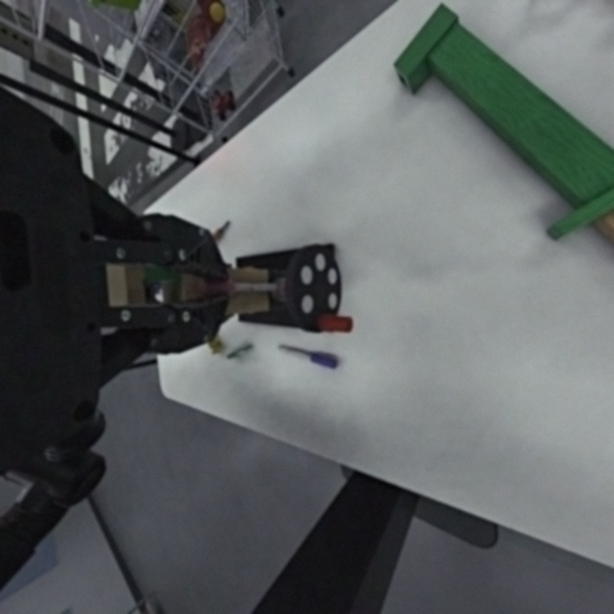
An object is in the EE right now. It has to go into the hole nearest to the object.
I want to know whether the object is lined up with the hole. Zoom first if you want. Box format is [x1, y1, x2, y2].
[230, 220, 330, 320]
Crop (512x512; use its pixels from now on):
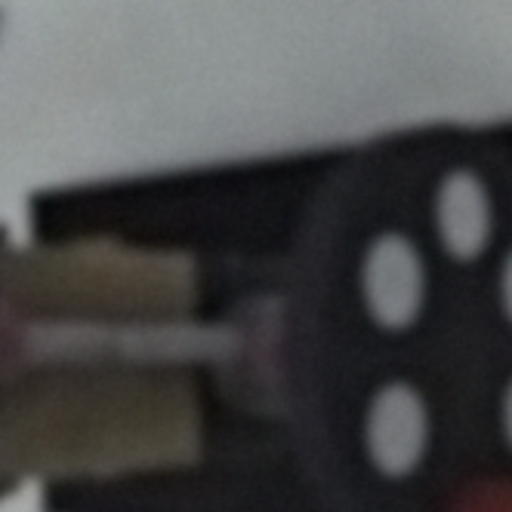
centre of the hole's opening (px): (282, 356)
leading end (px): (242, 343)
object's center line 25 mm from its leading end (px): (146, 343)
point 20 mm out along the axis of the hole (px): (212, 358)
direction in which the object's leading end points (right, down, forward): [0.62, -0.07, 0.78]
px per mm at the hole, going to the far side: 3.6
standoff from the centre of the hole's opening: 9.4 mm
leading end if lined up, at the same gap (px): (250, 357)
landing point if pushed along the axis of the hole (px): (274, 342)
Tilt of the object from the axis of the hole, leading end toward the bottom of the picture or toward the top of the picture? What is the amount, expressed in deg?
0.6 degrees down
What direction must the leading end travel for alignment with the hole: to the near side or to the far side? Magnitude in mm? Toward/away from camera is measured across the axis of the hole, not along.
2.0 mm to the near side
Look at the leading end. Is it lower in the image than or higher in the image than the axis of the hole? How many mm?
3.0 mm higher
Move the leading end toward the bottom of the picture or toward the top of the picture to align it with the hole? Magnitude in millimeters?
3.0 mm down
